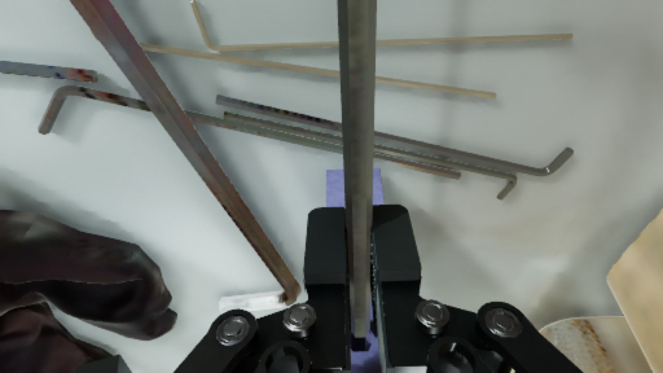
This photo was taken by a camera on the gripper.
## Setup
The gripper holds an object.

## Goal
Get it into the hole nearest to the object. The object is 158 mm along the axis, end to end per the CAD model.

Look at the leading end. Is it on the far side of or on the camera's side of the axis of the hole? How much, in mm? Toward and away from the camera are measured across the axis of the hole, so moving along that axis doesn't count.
0.0 mm
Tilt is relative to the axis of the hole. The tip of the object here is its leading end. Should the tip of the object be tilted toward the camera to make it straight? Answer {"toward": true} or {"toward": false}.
{"toward": false}
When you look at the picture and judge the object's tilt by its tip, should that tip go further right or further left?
The tip should go further left.
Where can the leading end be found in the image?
(359, 330)
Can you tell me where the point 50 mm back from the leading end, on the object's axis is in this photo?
(358, 178)
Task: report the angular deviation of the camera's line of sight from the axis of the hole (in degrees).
23.0 deg
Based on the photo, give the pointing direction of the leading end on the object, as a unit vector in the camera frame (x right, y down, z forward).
[0.05, 0.77, 0.63]
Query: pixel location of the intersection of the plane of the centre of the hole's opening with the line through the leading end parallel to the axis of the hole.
(359, 337)
